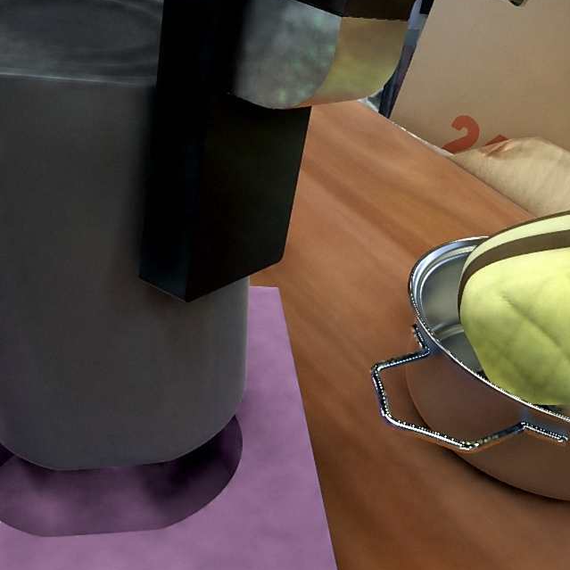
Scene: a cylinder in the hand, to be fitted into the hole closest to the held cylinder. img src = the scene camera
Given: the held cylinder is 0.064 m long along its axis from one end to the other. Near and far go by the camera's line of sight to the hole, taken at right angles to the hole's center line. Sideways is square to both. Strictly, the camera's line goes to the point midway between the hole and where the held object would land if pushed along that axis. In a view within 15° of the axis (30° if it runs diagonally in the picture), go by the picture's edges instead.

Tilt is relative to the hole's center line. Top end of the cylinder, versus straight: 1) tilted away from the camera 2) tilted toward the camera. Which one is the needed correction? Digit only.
1
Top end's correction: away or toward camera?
away
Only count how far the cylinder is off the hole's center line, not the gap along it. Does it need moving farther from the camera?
No.
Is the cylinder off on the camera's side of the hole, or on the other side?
the other side
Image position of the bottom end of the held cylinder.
[122, 381]
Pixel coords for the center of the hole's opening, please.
[112, 441]
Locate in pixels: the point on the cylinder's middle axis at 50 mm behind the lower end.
[89, 117]
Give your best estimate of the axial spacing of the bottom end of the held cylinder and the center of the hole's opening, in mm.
7 mm
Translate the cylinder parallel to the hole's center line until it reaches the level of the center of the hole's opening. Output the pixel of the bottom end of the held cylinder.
[121, 410]
